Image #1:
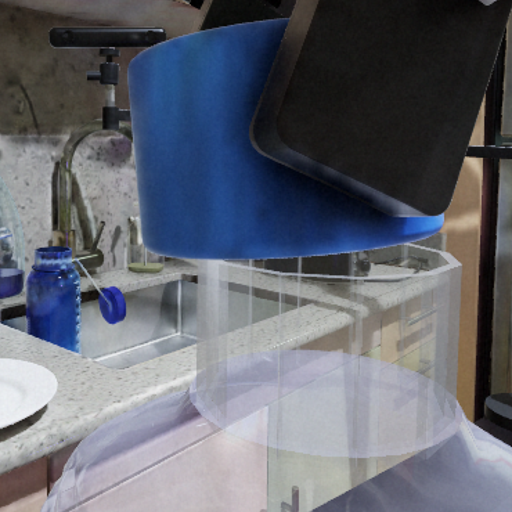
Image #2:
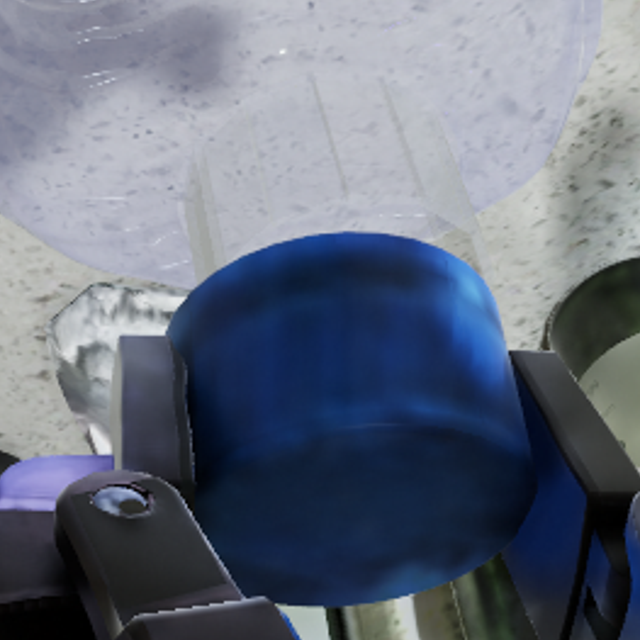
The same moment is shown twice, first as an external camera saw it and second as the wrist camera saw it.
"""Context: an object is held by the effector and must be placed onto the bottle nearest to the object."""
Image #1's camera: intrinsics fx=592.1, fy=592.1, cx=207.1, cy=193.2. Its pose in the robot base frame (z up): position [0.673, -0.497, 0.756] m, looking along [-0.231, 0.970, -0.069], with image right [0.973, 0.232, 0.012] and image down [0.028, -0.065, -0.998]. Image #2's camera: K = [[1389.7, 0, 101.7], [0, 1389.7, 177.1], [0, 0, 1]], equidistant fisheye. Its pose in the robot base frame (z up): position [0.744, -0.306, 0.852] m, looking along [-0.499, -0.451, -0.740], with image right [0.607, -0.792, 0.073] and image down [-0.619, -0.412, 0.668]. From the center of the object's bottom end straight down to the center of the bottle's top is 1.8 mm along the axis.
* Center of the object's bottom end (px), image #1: [289, 238]
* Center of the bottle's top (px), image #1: [323, 252]
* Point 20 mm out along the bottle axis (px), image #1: [327, 111]
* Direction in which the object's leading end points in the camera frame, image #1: [0.09, 1.00, 0.04]
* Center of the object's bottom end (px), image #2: [330, 338]
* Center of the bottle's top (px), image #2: [351, 302]
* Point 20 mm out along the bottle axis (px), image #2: [385, 433]
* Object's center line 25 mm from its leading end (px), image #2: [353, 516]
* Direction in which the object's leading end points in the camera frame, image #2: [-0.01, -0.73, 0.69]
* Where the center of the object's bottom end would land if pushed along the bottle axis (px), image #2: [327, 327]
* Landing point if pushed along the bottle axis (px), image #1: [288, 251]

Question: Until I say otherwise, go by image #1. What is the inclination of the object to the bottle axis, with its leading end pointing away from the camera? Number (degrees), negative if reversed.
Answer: -0.7

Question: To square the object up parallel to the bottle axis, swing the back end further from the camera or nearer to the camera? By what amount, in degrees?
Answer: Nearer, 0.7 degrees

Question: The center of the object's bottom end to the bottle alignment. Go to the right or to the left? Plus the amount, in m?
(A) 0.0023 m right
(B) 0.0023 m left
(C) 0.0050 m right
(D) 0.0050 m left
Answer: C

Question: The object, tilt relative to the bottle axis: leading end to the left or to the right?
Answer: Right

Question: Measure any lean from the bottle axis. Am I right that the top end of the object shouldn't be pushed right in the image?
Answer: No
